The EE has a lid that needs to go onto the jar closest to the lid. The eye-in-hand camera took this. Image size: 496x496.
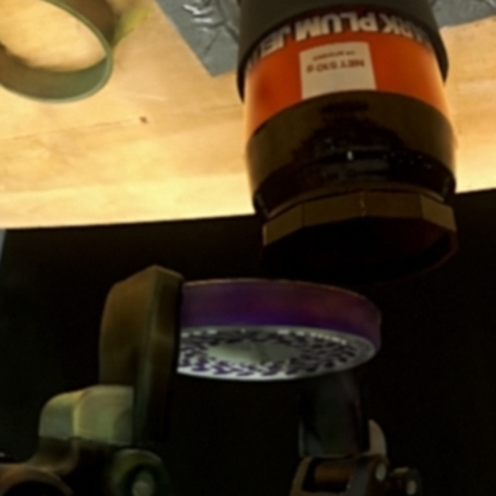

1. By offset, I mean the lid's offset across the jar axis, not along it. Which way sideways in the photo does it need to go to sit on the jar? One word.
right

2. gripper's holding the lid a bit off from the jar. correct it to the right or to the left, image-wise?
to the right

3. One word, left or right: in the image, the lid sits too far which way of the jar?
left

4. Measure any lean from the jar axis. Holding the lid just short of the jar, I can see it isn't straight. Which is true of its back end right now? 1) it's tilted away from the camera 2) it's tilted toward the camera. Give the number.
2

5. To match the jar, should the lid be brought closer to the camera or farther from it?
Farther

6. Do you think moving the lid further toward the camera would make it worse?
Yes
